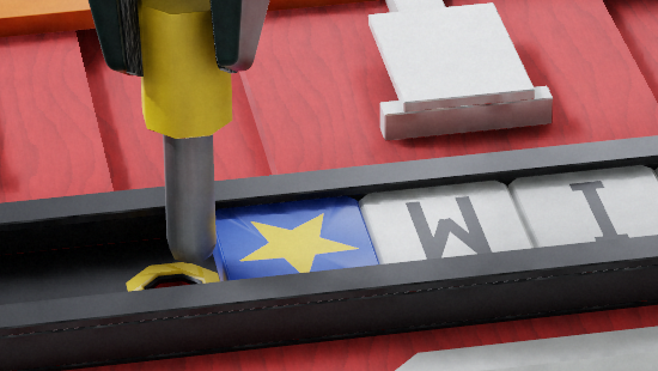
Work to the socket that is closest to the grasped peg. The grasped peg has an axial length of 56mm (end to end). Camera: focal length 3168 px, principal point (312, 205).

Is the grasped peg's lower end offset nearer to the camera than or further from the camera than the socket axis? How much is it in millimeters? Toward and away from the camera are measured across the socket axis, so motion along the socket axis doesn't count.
Nearer, 3 mm
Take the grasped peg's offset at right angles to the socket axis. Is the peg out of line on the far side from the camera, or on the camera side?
On the camera side, 3 mm.
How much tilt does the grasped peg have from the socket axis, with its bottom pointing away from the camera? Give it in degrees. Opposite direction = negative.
-1.1
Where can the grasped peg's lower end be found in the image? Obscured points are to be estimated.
(192, 254)
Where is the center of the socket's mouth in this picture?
(174, 288)
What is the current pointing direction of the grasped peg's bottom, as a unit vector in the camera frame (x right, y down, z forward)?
[0.01, 0.86, 0.51]
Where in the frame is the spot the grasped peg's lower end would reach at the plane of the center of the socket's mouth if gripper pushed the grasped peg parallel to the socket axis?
(193, 296)
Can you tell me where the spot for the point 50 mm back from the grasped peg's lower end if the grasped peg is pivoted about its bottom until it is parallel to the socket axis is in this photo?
(183, 24)
